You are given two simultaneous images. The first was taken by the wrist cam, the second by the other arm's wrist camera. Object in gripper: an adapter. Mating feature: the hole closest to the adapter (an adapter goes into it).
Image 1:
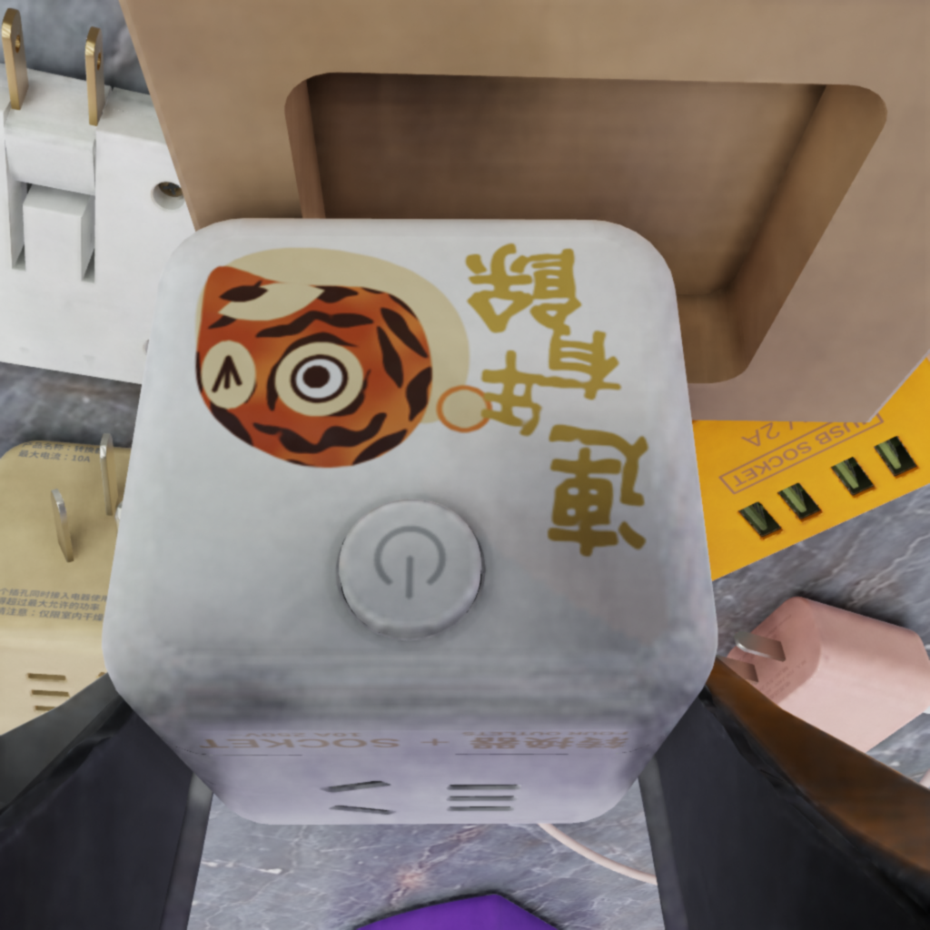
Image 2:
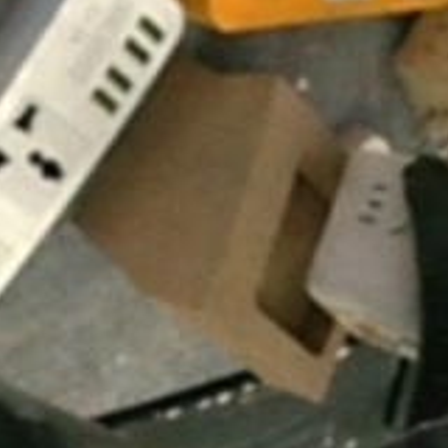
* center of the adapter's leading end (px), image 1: [423, 347]
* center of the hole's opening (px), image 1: [558, 262]
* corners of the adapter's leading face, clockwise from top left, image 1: [201, 207], [633, 209], [580, 445], [272, 445]
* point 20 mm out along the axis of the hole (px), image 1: [564, 405]
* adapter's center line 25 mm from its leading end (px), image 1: [420, 514]
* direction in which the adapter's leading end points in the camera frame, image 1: [-0.01, -0.88, 0.47]
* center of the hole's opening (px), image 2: [315, 257]
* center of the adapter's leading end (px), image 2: [352, 243]
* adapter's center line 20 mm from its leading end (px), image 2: [391, 254]
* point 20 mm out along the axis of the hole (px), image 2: [356, 266]
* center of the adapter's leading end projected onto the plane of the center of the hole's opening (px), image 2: [344, 241]
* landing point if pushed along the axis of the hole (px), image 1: [423, 319]
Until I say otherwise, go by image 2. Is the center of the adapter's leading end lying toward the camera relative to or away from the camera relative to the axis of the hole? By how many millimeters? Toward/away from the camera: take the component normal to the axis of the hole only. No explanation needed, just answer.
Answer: away, 20.6 mm
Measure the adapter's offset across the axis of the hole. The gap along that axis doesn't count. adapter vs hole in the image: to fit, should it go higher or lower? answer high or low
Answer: low
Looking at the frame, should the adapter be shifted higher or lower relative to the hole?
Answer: Lower
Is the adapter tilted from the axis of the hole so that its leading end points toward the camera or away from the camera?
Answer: away
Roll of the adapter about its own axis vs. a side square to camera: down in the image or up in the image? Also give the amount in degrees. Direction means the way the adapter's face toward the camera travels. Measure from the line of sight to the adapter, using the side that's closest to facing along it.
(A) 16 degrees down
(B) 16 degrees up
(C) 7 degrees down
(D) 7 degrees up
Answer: B
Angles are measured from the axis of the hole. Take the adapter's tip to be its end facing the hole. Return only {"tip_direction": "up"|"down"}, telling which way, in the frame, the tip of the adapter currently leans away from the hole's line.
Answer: {"tip_direction": "up"}
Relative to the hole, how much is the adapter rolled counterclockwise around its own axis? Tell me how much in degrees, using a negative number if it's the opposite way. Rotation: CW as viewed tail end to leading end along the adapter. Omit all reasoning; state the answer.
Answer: +1
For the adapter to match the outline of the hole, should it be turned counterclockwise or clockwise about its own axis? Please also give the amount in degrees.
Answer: clockwise, 1 degree
